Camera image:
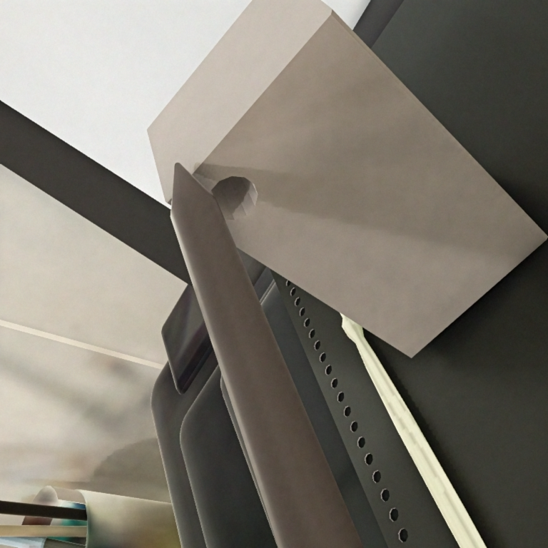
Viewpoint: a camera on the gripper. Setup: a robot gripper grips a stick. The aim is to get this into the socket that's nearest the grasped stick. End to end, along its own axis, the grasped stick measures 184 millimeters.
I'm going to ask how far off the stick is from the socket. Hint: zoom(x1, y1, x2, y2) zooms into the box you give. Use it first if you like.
zoom(0, 20, 300, 320)
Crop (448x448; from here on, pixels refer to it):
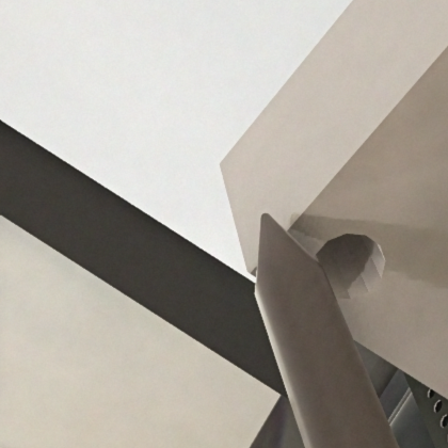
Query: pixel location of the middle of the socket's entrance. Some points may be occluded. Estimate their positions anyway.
x=348, y=267
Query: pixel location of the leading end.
x=264, y=215
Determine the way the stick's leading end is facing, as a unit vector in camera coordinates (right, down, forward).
[-0.31, -0.66, 0.68]
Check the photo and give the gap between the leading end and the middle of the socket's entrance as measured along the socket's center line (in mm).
0.5 mm
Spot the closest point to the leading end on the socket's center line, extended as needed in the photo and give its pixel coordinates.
x=349, y=269
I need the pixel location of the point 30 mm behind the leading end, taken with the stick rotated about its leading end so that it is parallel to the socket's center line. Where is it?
x=308, y=353
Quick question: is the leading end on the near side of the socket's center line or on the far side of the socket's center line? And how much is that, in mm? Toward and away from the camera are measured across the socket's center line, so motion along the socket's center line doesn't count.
near side, 11.4 mm
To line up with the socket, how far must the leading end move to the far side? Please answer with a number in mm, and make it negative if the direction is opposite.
11.4
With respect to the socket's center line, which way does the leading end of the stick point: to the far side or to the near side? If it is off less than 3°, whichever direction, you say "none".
near side
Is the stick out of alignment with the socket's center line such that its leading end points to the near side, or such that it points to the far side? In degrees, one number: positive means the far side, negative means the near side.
-7
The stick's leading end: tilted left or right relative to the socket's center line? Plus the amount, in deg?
left, 1°
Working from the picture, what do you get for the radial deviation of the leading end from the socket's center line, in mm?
13.8 mm
